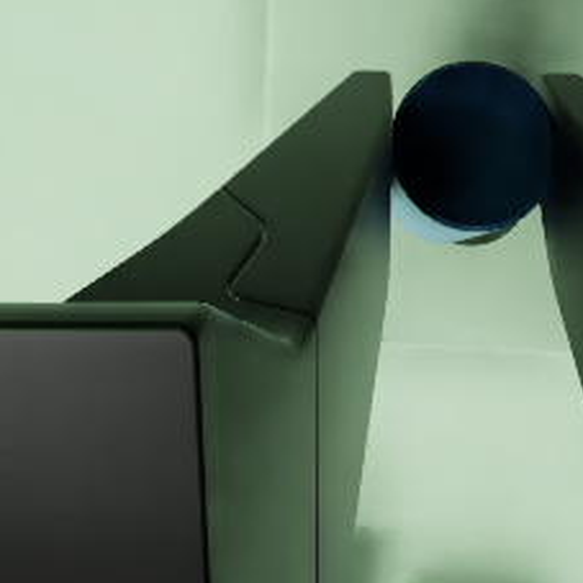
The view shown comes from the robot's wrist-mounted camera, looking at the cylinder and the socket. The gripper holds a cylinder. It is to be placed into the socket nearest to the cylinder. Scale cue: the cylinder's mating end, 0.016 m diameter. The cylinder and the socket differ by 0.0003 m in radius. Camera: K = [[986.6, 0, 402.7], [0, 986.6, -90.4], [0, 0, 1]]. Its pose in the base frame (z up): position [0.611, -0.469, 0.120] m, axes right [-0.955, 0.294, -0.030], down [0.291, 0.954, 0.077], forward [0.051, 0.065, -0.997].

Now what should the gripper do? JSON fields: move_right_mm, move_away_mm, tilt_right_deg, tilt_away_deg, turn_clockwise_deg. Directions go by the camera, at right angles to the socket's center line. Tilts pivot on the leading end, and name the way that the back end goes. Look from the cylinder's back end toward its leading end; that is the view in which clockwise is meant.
{"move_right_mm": 4.3, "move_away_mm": 2.9, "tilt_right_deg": -5, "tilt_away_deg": 24, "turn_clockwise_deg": 0}
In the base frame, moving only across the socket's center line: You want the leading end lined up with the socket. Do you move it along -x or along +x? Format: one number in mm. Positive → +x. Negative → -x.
-3.5
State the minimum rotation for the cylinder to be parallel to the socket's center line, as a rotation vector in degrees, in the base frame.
[-22, 10, 0]
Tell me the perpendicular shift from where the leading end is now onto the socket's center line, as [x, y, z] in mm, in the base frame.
[-3.5, 3.8, 0.0]
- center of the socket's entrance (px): (471, 189)
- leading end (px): (441, 184)
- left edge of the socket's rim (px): (413, 192)
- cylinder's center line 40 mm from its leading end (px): (465, 152)
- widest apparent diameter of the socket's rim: 115 px
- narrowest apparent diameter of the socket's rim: 111 px
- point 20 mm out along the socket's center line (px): (477, 246)
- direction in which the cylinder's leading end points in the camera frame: [-0.03, 0.34, 0.94]
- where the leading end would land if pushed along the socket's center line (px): (440, 171)
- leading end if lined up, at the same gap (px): (472, 202)
